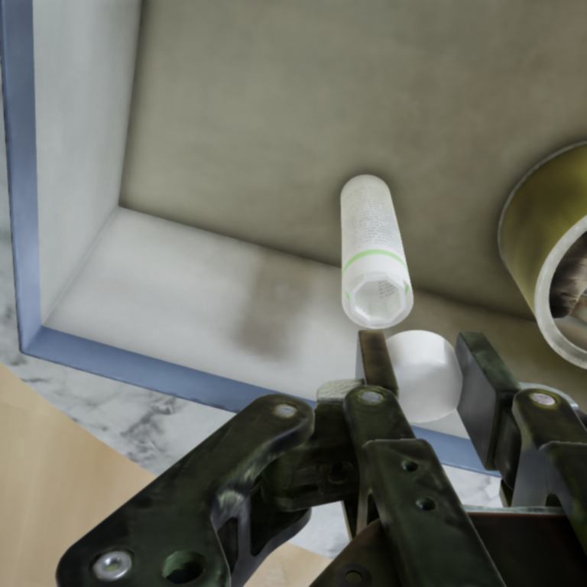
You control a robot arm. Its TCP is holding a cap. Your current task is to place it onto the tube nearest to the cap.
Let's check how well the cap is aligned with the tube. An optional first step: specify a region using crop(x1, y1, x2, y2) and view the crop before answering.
crop(310, 230, 510, 430)
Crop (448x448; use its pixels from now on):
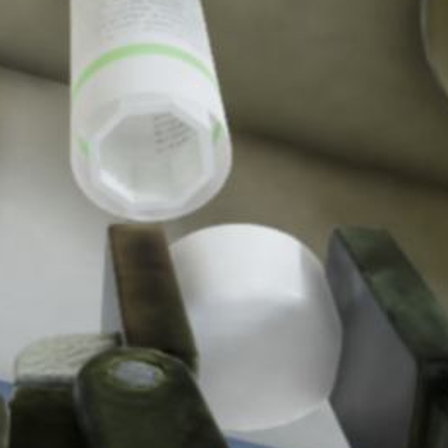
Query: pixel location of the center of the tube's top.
(151, 158)
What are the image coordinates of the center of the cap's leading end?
(234, 297)
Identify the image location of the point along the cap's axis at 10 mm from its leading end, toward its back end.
(244, 344)
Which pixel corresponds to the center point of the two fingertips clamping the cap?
(236, 294)
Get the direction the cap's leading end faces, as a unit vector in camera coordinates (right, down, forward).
[0.05, -0.49, 0.87]
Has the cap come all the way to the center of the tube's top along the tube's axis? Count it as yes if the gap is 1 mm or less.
no
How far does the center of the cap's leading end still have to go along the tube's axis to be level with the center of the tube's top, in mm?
27 mm
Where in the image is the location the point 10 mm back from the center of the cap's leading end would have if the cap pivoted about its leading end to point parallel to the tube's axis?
(243, 345)
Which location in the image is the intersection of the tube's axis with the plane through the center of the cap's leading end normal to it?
(164, 263)
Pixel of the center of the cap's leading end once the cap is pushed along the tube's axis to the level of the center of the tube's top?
(212, 189)
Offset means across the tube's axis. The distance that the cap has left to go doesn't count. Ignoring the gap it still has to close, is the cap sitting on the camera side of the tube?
No
